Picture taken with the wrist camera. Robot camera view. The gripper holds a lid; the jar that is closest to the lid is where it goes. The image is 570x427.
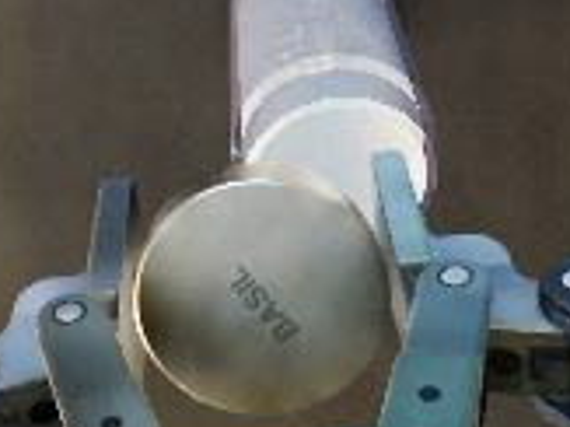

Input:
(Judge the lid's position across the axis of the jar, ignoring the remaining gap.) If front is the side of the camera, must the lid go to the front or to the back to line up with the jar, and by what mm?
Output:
To the front, 3.1 mm.

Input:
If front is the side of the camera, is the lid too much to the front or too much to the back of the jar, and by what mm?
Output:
Too much to the back, 3.1 mm.

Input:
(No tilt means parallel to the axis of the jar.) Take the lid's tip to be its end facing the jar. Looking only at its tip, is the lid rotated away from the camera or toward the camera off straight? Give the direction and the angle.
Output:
Away from the camera, 20.0°

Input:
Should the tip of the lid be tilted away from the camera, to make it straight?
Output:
No

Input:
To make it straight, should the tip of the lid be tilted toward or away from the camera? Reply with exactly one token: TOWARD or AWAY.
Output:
TOWARD

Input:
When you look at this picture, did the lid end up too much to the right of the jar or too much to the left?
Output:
left

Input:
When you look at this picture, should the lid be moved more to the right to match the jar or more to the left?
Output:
right

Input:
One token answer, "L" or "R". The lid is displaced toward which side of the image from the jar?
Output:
L
